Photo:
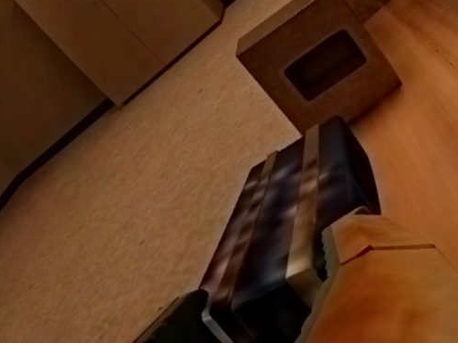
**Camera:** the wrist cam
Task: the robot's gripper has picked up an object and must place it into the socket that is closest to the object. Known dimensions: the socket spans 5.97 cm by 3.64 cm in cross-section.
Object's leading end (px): [309, 163]
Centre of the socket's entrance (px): [325, 65]
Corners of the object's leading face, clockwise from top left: [248, 166], [336, 110], [369, 159], [281, 212]
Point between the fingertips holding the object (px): [285, 286]
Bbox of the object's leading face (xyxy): [248, 110, 369, 212]
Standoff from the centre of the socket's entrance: 13.87 cm
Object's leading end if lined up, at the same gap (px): [349, 169]
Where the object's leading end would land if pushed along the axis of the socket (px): [297, 61]
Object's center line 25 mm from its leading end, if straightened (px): [311, 192]

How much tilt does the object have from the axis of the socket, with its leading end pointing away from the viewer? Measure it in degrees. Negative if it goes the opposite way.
16

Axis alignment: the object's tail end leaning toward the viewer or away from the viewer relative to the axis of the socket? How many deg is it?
Toward, 16°

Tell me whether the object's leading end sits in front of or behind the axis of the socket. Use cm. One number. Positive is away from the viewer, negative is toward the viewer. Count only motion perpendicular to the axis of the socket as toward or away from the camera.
-0.89

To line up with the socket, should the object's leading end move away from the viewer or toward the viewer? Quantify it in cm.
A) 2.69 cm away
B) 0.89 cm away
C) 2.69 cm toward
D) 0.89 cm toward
B

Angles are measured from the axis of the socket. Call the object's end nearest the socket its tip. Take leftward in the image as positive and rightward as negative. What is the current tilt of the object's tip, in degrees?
-2°

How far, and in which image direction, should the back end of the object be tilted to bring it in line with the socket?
2° to the right

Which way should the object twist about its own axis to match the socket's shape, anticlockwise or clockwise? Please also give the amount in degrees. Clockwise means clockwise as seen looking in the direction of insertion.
Anticlockwise, 1°
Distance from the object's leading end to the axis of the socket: 2.26 cm
